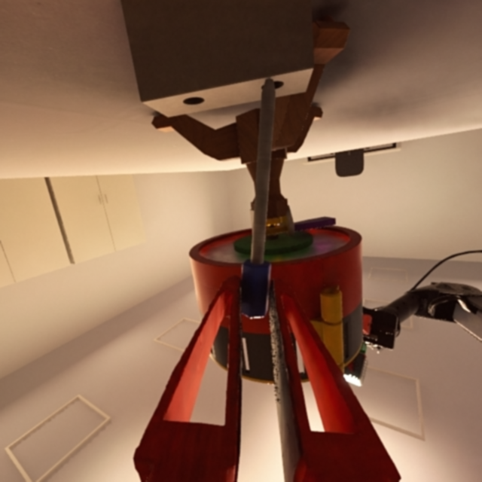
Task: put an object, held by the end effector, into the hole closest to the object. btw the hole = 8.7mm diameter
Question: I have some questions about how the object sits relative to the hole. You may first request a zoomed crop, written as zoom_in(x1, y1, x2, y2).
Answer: zoom_in(200, 30, 360, 190)
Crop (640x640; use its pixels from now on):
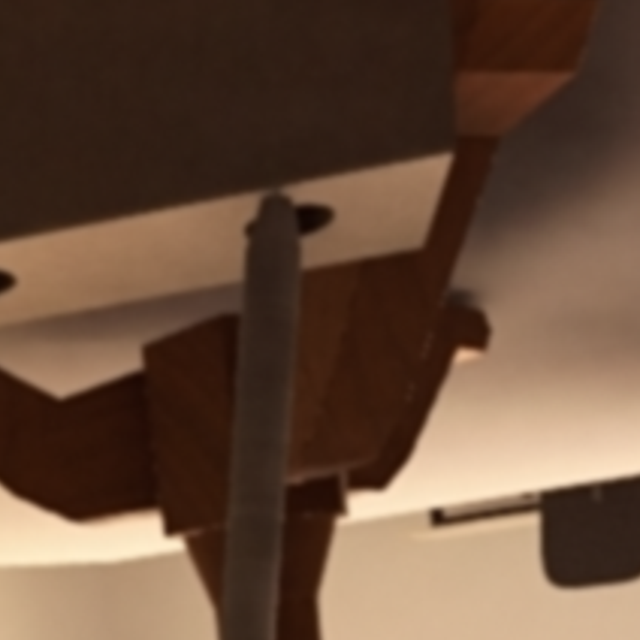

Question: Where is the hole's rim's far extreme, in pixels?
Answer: (290, 239)

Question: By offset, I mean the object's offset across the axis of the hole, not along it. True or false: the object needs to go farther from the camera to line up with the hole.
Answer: True

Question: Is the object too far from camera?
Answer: No

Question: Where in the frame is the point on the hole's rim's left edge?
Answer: (243, 232)

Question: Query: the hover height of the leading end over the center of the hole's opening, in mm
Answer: 1 mm

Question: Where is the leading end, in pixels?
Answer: (276, 201)

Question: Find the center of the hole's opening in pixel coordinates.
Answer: (289, 223)

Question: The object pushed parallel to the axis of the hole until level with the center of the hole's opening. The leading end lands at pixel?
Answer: (275, 186)

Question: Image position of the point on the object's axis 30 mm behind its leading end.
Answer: (252, 561)

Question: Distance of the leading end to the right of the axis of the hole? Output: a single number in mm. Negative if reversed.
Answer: -1

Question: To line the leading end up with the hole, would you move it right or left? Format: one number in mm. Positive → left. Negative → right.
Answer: -1

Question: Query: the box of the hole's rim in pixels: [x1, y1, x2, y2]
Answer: [243, 203, 335, 241]
